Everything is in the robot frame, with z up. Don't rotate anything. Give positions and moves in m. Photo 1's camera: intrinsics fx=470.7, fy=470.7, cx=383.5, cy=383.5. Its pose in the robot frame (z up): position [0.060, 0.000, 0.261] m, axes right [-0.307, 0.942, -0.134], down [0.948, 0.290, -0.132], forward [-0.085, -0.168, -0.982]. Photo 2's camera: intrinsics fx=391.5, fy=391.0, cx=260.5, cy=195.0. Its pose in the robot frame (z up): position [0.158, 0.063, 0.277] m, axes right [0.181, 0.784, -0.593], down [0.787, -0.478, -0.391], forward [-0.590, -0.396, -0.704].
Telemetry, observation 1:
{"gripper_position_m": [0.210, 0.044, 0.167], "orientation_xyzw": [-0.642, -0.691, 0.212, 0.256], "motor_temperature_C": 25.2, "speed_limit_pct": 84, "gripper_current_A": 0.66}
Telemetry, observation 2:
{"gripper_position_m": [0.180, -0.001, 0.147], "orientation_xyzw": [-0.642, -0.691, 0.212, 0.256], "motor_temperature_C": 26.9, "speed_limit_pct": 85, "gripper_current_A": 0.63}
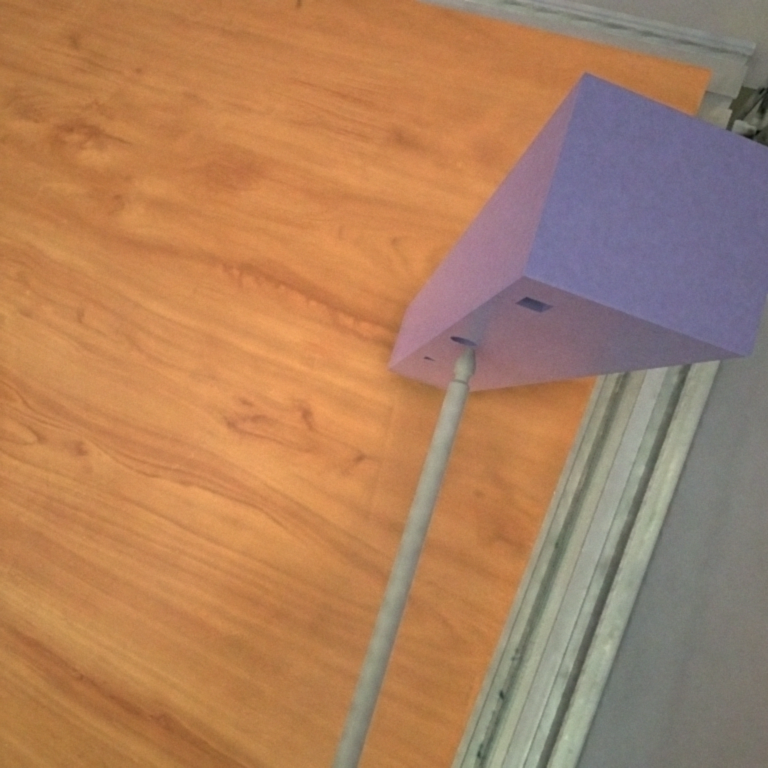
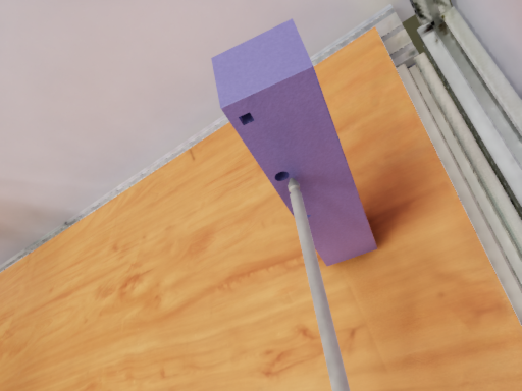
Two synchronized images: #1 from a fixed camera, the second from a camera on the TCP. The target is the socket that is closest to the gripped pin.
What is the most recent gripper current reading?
0.63 A
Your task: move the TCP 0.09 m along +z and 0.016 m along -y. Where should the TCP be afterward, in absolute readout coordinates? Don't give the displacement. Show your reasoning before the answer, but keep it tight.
Now at [0.180, -0.001, 0.147]
Move by [0.000, -0.016, 0.090]
x: 0.180 + 0.000 = 0.180
y: -0.001 - 0.016 = -0.017
z: 0.147 + 0.090 = 0.237
=> [0.180, -0.017, 0.237]
